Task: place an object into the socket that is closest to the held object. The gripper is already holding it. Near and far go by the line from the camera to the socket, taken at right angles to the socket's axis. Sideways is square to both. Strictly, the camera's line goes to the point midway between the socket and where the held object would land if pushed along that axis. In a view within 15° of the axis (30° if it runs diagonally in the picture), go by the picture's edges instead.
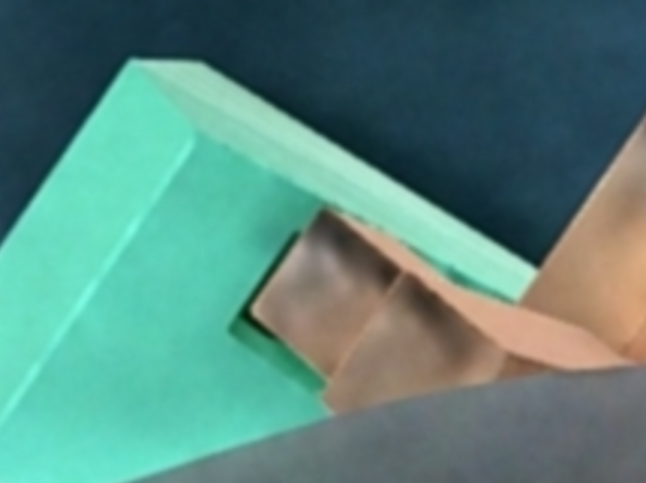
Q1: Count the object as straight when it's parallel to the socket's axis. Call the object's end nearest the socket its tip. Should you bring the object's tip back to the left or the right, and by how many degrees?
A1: The right, 5°

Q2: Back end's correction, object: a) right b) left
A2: b

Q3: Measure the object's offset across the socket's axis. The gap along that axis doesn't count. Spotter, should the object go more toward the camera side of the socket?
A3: No

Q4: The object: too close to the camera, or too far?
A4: Too close

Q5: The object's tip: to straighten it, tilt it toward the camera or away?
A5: Away, by 16°.

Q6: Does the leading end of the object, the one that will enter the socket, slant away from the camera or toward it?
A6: toward
